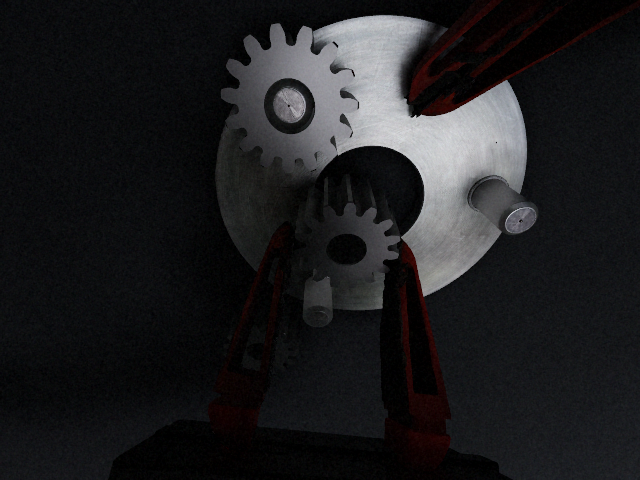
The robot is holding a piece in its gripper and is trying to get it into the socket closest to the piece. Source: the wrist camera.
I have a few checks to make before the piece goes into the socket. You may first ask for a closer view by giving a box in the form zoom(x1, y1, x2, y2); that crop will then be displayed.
zoom(160, 40, 470, 350)
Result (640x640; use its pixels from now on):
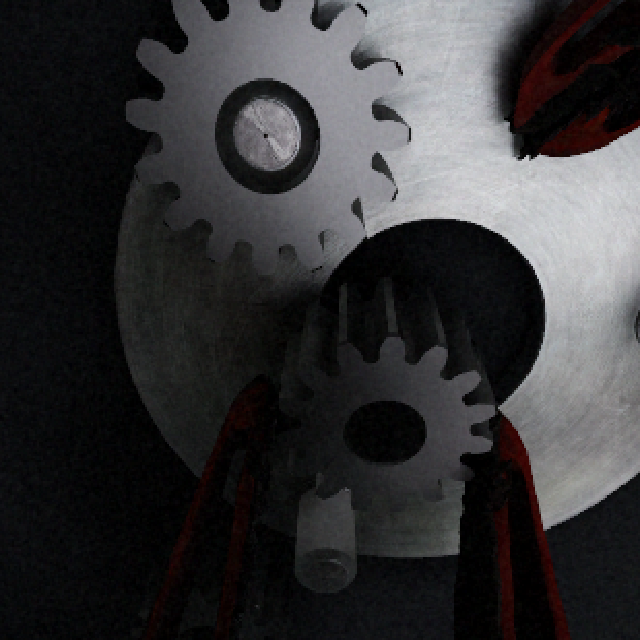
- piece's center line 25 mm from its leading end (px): (384, 433)
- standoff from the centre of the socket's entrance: 2.8 mm
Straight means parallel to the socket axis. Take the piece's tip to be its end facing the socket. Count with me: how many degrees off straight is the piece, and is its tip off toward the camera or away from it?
3 degrees, toward the camera.
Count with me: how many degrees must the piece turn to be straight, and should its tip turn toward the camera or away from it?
3 degrees, away from the camera.
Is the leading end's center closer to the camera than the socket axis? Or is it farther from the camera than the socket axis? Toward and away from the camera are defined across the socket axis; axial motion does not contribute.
farther
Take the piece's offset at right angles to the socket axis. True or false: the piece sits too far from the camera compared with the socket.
True
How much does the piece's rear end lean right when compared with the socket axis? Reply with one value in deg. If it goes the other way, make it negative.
-2
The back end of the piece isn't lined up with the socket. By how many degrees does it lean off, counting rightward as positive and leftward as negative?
-2°
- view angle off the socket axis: 26°
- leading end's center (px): (379, 365)
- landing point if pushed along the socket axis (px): (378, 359)
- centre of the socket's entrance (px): (427, 336)
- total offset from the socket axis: 12.1 mm
